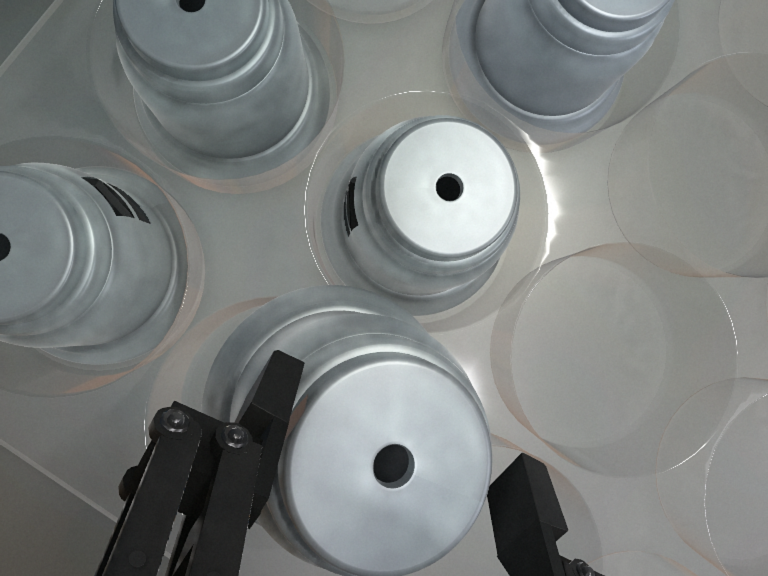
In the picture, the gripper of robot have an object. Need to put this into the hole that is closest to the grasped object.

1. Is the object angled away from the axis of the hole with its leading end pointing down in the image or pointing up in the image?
Down
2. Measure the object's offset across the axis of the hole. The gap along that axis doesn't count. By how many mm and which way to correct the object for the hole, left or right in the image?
22.3 mm left
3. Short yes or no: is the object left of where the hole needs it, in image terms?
No
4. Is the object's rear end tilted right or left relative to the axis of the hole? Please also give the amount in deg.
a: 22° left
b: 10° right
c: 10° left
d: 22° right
b
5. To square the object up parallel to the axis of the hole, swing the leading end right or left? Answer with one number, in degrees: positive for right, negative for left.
10
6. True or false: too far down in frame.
False
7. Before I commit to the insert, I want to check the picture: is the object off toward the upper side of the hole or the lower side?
It's off toward the upper side in the picture.
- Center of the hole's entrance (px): (276, 422)
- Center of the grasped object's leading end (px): (332, 409)
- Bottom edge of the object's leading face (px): (332, 537)
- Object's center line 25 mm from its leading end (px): (345, 421)
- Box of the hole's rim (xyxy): [145, 295, 401, 549]
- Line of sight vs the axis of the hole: 13°
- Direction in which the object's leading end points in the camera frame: [-0.26, 0.06, 0.96]
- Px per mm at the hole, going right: 2.5
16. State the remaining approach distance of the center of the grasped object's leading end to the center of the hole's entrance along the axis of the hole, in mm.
Unclear from nearly end-on: roughly 6 to 30 mm. A side view would help.
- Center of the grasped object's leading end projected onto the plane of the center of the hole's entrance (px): (332, 400)
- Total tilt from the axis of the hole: 10°
